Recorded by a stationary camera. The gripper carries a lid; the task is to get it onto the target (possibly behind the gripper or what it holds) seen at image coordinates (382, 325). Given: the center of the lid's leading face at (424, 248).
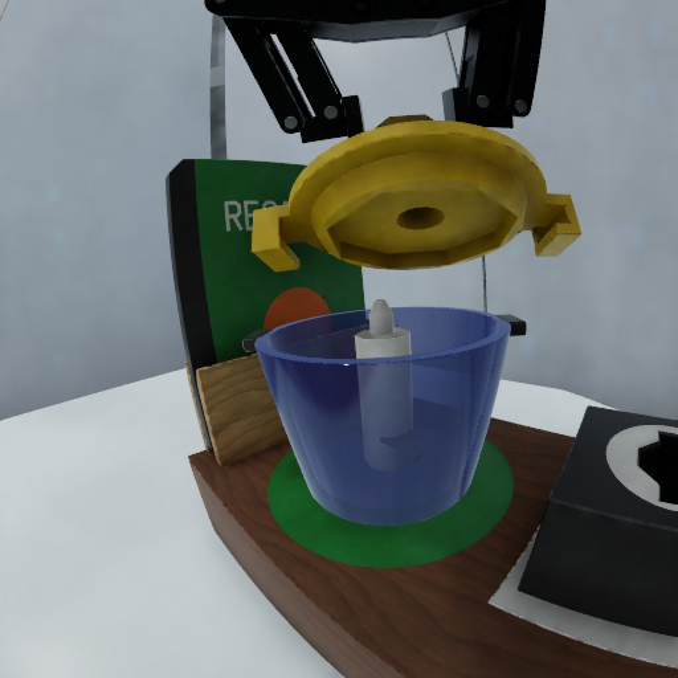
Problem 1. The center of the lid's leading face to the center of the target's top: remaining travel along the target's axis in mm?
19.5 mm
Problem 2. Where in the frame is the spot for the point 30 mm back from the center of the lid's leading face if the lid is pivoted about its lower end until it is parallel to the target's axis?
(412, 138)
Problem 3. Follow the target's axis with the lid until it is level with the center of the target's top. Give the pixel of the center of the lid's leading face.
(429, 322)
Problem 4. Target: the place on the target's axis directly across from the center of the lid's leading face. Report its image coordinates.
(376, 251)
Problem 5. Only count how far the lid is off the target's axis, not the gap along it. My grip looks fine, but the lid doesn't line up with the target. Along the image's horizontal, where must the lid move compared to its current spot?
To the left of it.
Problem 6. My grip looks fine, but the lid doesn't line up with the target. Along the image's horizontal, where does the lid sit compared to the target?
To the right of it.
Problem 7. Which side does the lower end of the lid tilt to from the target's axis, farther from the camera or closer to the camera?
closer
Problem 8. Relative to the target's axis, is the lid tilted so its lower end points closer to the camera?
yes
